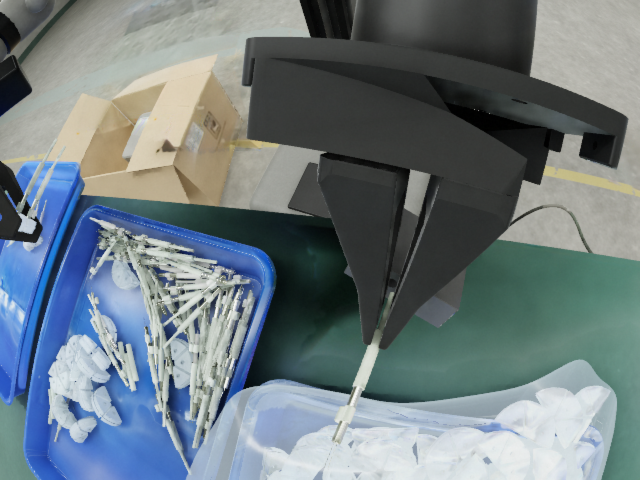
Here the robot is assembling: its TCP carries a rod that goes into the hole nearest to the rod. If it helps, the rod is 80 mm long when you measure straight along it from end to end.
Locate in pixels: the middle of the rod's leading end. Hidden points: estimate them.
(392, 293)
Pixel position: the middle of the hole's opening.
(391, 283)
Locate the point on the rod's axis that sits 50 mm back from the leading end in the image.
(356, 394)
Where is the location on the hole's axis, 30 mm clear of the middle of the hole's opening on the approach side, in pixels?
(368, 332)
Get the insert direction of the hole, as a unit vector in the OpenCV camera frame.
[0.44, -0.56, 0.70]
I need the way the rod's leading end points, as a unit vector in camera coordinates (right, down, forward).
[0.39, -0.64, 0.66]
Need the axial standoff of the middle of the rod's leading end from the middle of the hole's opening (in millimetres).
4 mm
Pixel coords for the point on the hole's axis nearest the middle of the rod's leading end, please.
(389, 288)
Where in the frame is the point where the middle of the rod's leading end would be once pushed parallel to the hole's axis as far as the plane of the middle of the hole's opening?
(394, 287)
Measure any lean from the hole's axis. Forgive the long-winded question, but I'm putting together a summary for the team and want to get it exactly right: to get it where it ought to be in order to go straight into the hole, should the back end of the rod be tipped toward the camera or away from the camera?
Toward
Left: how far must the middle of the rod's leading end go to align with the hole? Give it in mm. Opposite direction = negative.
2
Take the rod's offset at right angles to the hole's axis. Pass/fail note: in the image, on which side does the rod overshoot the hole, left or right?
Right
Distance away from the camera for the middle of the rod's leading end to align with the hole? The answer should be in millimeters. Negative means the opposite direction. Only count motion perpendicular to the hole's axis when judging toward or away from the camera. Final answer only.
-2
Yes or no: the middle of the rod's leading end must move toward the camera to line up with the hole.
yes
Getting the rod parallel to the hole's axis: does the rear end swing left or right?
left
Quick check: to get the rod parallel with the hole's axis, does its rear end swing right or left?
left
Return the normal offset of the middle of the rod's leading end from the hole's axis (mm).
3 mm
